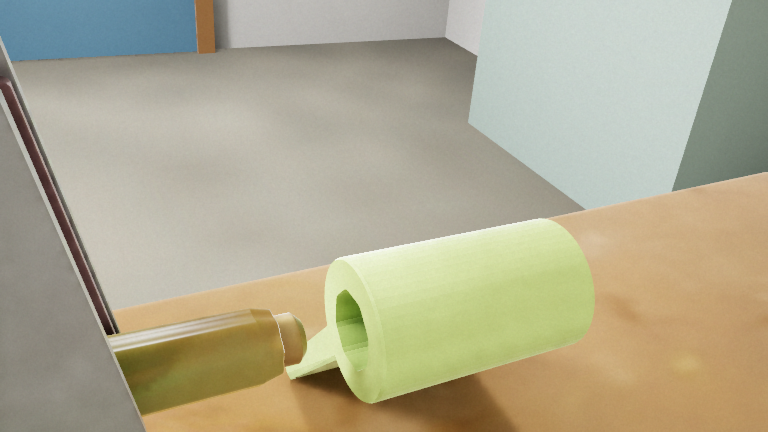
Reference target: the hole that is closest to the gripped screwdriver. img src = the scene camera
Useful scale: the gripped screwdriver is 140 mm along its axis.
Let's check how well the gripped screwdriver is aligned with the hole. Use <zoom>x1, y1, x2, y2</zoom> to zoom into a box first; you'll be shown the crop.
<zoom>60, 92, 400, 432</zoom>
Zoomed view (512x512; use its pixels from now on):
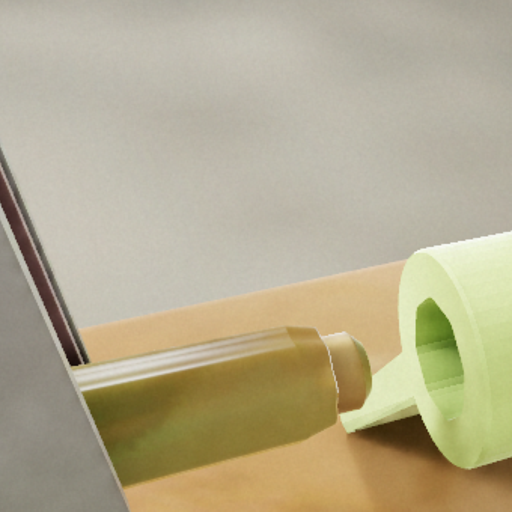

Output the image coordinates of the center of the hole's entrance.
(438, 359)

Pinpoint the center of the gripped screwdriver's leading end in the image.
(362, 368)

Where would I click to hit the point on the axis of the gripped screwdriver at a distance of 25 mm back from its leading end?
(163, 413)

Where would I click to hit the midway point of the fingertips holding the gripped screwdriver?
(19, 469)

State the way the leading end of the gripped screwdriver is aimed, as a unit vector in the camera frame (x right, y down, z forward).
[0.89, -0.14, 0.43]

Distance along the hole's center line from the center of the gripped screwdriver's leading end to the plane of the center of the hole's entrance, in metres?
0.011 m

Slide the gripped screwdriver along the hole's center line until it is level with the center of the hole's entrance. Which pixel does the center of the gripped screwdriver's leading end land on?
(439, 349)

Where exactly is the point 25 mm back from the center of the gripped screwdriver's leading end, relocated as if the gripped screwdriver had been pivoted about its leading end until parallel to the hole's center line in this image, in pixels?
(163, 415)

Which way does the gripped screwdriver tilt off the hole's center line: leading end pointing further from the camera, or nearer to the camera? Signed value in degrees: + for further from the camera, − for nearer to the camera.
1.3

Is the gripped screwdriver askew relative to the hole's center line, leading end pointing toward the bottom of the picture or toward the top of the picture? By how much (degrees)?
Down, 0.6 degrees

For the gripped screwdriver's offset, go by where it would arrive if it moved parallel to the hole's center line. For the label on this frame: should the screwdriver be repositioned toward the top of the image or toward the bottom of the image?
Bottom
